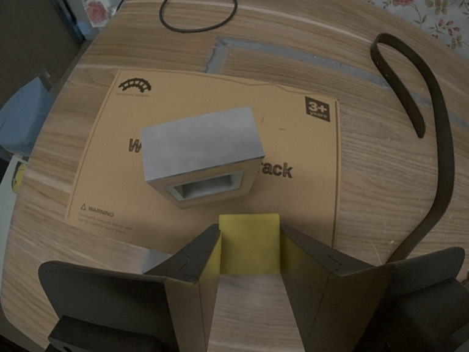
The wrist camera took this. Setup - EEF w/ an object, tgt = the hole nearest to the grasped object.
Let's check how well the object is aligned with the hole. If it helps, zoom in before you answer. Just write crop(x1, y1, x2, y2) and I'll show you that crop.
crop(90, 70, 350, 330)
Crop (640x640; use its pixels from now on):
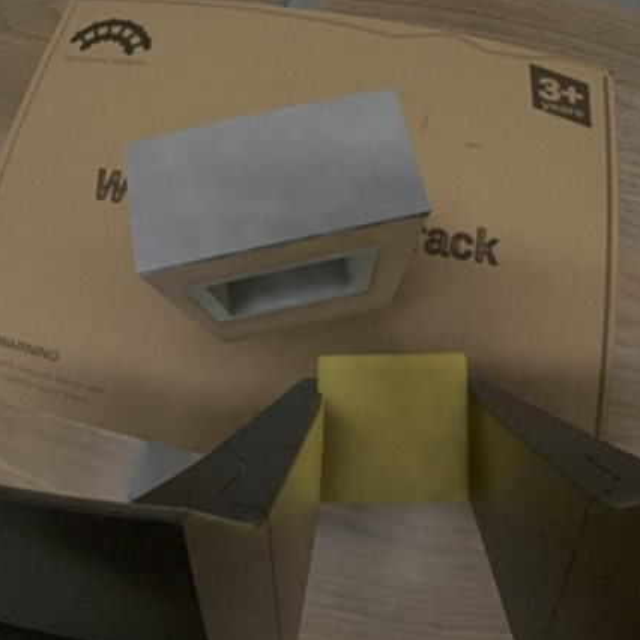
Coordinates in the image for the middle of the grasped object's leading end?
(393, 361)
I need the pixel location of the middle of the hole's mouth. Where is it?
(287, 288)
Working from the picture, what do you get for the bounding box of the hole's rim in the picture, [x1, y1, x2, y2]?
[205, 253, 359, 316]
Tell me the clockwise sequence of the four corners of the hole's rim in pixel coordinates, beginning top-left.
(205, 286), (359, 253), (353, 290), (232, 316)
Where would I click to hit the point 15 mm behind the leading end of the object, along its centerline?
(394, 440)
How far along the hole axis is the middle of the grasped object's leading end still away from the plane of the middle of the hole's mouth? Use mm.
18.3 mm
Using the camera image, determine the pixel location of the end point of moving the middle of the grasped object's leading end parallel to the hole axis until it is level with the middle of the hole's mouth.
(371, 270)
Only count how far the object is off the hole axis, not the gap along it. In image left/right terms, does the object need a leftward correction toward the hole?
Yes
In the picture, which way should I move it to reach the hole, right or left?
left
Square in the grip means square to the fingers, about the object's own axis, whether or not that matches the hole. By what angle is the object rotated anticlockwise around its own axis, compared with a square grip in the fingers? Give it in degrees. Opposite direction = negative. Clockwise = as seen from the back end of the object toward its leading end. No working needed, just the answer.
8
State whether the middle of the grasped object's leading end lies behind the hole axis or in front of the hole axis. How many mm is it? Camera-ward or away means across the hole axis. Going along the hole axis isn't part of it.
Behind, 0.8 mm
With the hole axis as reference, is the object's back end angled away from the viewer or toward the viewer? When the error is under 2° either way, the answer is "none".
none
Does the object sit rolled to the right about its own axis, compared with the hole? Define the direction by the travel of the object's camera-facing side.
No
